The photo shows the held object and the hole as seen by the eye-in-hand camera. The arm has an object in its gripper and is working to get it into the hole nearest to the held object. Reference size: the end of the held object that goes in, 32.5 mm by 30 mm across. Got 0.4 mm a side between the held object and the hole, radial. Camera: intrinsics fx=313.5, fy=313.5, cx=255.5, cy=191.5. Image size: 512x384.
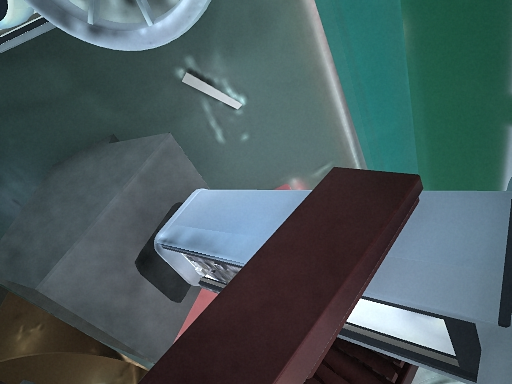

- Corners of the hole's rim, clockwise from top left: (179, 196), (215, 241), (179, 307), (130, 265)
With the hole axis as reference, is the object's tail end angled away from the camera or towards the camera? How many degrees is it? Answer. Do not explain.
Towards, 10°
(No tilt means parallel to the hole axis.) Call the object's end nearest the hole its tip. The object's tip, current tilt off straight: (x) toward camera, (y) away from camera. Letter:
y
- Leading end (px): (197, 236)
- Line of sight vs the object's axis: 37°
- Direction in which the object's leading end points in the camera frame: [-0.72, -0.01, 0.69]
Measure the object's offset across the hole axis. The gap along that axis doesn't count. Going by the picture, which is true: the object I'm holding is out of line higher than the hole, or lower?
higher
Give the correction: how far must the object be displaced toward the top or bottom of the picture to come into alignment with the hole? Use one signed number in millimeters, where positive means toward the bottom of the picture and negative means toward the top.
+6.9 mm
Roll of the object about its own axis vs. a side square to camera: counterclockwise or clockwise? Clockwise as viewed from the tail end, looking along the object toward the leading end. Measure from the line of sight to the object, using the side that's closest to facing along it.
Clockwise
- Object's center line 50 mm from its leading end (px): (294, 253)
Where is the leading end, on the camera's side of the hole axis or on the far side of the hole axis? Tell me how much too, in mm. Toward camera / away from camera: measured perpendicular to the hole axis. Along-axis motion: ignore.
Far side, 3.7 mm
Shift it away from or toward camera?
Toward
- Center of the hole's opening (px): (179, 251)
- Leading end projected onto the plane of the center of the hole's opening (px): (187, 235)
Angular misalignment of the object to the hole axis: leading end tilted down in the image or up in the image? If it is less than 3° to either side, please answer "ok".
Up
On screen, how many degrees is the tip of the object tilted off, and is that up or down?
4°, up
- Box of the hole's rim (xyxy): [130, 196, 215, 307]
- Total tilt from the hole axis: 11°
